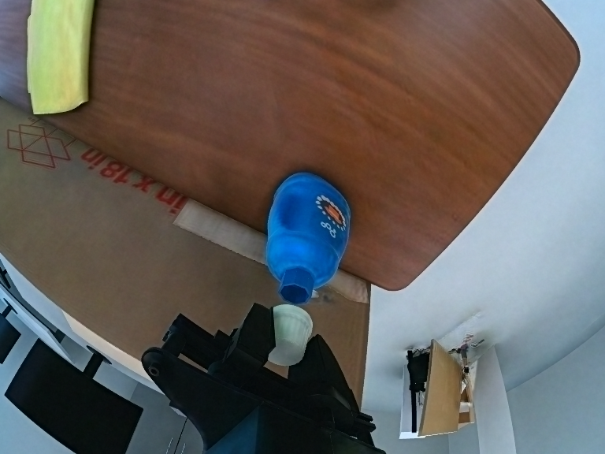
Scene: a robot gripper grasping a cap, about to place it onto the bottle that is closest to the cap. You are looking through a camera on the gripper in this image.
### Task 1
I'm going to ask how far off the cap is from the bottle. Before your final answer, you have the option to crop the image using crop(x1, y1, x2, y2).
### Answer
crop(220, 250, 340, 370)
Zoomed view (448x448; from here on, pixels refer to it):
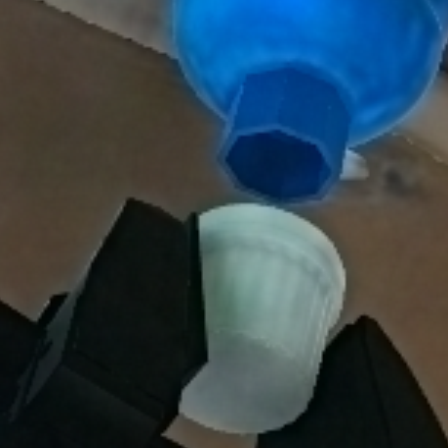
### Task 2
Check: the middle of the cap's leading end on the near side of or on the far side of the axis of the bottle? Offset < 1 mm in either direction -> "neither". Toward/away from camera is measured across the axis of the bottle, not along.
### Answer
Near side
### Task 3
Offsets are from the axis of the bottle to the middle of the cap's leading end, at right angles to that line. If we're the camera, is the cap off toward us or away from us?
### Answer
toward us
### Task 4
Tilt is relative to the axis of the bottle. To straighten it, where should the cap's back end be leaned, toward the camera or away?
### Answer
It should be leaned away from the camera.
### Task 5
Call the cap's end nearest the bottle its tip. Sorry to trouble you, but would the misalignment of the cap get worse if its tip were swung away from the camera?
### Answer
Yes
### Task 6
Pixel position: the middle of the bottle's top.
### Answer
[278, 166]
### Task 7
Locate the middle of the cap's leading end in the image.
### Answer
[257, 269]
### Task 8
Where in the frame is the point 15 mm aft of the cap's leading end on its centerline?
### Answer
[242, 341]
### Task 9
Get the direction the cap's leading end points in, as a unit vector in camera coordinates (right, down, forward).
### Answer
[0.09, -0.36, 0.93]
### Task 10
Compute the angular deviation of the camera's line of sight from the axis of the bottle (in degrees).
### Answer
51.0°
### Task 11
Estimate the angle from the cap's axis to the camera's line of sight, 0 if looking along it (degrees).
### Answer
42.1°
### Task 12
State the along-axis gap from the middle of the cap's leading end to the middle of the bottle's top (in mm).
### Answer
22 mm
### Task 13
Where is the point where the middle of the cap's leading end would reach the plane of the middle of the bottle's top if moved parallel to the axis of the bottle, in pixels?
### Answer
[282, 159]
